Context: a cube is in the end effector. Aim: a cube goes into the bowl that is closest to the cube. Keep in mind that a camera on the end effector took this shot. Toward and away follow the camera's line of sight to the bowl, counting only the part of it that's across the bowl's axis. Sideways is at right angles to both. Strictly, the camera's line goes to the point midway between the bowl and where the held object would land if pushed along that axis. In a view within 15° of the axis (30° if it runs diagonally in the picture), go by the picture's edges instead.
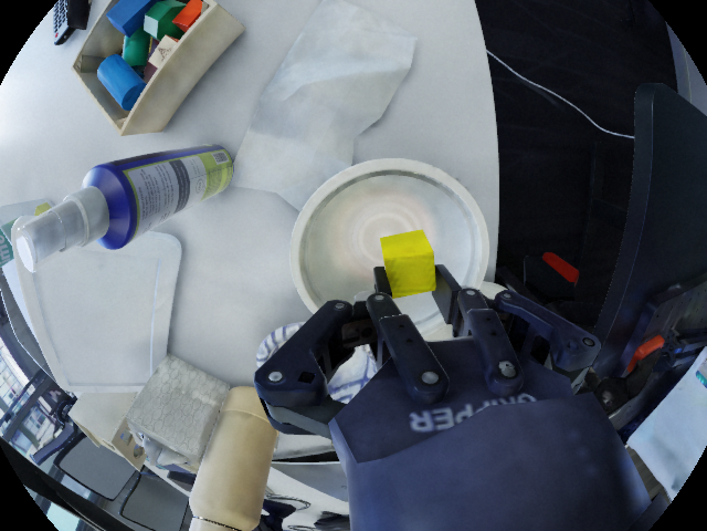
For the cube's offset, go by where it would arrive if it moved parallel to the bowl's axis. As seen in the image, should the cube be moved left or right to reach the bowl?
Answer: Left
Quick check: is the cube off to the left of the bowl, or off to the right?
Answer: It's off to the right.
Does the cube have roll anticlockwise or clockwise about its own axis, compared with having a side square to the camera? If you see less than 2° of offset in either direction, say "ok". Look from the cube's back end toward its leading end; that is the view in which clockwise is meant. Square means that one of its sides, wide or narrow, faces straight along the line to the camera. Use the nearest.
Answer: Clockwise
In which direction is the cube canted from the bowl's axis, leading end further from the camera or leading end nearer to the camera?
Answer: Nearer
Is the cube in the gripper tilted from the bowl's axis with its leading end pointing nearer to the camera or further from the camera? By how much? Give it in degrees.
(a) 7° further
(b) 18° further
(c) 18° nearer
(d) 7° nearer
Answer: d
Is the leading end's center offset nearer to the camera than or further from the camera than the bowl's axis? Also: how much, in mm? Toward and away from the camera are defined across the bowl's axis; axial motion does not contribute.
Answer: 13.5 mm nearer
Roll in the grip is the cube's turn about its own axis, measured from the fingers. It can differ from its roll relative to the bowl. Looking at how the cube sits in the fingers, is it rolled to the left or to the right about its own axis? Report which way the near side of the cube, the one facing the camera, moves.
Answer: Left
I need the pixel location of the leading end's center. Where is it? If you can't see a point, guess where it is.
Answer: [404, 251]
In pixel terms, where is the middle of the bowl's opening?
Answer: [393, 264]
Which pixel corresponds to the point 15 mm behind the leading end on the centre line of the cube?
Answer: [408, 263]
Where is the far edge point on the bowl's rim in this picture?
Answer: [415, 331]
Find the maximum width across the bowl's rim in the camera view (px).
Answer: 181
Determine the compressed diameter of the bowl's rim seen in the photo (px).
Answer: 164
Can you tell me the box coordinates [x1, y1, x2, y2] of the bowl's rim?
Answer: [300, 170, 479, 335]
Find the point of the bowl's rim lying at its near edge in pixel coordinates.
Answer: [361, 175]
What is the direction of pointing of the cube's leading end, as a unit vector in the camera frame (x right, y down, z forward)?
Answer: [0.00, -0.55, 0.84]
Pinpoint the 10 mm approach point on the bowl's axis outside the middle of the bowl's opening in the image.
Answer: [395, 271]
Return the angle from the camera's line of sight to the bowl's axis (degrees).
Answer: 27
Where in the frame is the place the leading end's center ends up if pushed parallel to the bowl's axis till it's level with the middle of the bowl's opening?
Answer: [401, 244]
